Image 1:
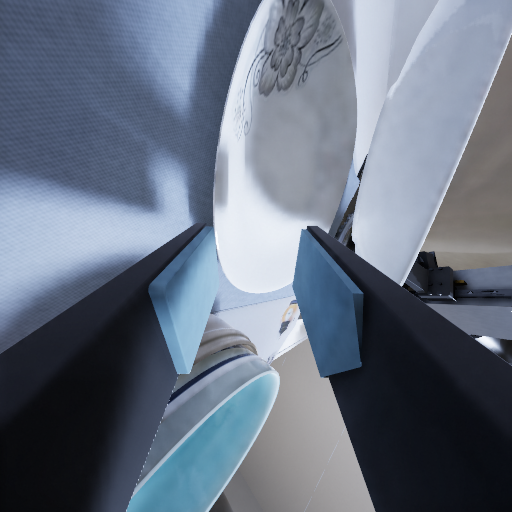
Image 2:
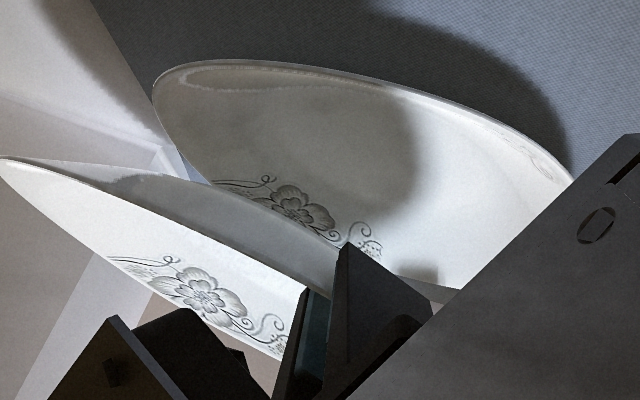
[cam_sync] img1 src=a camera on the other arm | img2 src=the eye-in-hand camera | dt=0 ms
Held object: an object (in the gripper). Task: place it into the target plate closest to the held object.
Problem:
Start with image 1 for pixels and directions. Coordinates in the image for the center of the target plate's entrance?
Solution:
(308, 193)

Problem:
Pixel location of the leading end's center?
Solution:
(372, 177)

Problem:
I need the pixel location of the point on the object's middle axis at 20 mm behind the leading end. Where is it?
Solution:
(402, 177)

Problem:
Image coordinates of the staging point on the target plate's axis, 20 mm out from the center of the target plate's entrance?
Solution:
(329, 196)

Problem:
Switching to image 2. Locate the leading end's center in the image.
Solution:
(273, 253)

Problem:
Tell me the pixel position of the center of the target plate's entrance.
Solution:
(361, 203)

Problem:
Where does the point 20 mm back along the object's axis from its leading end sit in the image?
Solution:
(252, 292)

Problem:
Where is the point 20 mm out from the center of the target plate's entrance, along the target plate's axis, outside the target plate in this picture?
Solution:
(348, 239)

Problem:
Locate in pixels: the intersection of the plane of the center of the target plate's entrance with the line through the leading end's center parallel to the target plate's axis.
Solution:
(307, 172)

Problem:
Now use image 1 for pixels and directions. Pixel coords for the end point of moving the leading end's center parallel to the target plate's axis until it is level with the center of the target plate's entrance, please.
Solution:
(324, 175)

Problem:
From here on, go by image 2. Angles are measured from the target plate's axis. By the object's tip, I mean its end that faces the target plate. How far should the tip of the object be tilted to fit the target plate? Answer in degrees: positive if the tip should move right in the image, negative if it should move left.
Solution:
-6°

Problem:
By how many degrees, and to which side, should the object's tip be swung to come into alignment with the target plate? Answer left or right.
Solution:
6 degrees, left

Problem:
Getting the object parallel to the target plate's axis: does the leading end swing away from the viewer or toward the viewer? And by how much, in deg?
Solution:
1° toward

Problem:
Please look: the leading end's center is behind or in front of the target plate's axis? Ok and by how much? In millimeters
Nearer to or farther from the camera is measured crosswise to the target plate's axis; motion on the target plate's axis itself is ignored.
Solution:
11.2 mm in front

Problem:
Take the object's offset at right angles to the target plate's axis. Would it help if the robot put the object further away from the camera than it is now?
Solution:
Yes

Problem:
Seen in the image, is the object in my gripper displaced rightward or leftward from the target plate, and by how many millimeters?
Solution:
Leftward, 30.1 mm

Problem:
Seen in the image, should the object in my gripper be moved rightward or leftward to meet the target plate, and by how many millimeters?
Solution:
Rightward, 30.1 mm

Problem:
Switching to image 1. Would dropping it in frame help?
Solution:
Yes

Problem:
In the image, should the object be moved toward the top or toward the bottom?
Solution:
Bottom

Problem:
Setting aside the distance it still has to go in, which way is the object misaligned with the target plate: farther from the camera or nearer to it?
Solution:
Farther

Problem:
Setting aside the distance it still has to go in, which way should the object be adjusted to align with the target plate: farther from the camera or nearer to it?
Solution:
Nearer
